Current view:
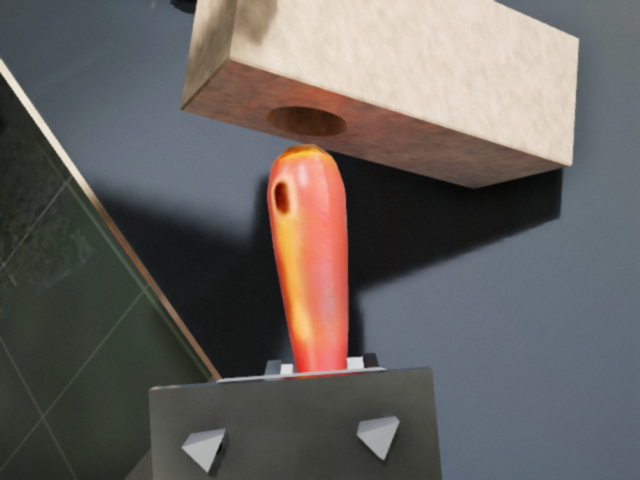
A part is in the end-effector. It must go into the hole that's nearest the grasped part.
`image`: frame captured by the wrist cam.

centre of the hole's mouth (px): [306, 122]
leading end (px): [301, 147]
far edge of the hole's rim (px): [304, 135]
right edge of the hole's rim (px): [347, 127]
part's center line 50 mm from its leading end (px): [318, 334]
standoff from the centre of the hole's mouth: 6.7 mm
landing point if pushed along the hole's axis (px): [304, 122]
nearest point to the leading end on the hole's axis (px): [303, 146]

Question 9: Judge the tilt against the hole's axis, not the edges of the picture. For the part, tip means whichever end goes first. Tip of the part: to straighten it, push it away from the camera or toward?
Away

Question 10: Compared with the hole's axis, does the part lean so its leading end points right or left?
left
